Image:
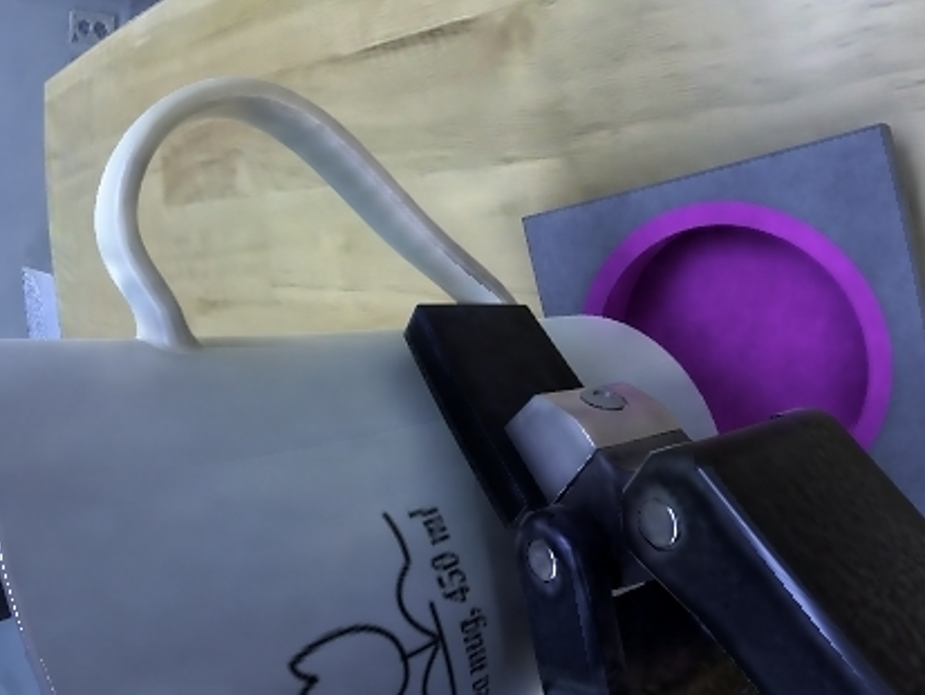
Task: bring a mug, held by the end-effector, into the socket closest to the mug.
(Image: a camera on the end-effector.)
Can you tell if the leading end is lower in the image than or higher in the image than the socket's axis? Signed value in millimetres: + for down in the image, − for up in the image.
18.1
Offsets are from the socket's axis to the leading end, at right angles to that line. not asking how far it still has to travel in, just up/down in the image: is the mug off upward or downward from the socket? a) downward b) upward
a
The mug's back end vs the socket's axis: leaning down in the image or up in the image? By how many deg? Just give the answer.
up, 3°
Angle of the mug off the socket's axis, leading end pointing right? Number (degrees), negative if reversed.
10
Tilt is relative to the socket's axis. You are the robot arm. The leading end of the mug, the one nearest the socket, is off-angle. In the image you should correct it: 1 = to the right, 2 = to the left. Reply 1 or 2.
2
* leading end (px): (603, 452)
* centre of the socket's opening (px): (724, 368)
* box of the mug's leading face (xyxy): [504, 316, 728, 577]
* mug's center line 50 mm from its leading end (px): (439, 521)
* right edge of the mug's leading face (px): (728, 488)
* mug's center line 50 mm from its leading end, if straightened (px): (475, 548)
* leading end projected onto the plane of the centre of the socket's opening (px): (642, 421)
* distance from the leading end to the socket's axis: 28.6 mm
